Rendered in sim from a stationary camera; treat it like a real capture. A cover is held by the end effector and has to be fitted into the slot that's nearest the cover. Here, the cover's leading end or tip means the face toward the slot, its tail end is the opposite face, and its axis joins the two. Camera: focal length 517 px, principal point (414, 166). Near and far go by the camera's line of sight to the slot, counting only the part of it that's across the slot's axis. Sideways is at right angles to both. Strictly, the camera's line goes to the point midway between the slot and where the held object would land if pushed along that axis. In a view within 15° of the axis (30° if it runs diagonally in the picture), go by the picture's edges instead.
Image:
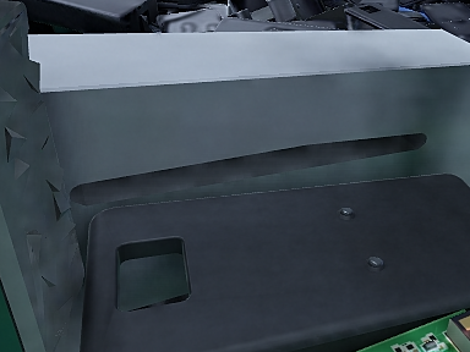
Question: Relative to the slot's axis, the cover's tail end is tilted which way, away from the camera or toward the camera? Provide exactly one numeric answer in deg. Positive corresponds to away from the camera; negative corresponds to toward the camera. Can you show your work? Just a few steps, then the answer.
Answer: Leading end at (301, 189)
30 mm back along its center line: (356, 301)
If it were straight, that would be at (383, 290)
The difference has a component of 7.2 px toward the camera
At about 4.1 px/mm, that's 7.2 / 4.1 = 1.8 mm
Its tail end leans asin(1.8 / 30) = 3° that way, so its leading end points away from the camera
Final answer: -3
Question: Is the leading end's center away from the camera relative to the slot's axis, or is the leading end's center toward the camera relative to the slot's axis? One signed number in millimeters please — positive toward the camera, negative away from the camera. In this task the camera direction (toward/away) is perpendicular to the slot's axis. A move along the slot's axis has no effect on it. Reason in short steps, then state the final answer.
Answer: Leading end at (301, 189), slot at (282, 160)
Gap along the axis ≈ 6.6 mm
Pushed straight in, it lands at (288, 172)
Its miss has a component of 12.8 px away from the camera
Scale that way ≈ 4.15 px/mm
Offset = 12.8 / 4.15 = 3.1 mm
Final answer: -3.1
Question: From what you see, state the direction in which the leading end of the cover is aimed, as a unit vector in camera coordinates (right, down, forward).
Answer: [-0.43, -0.51, 0.75]
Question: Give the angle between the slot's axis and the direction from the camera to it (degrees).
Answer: 36
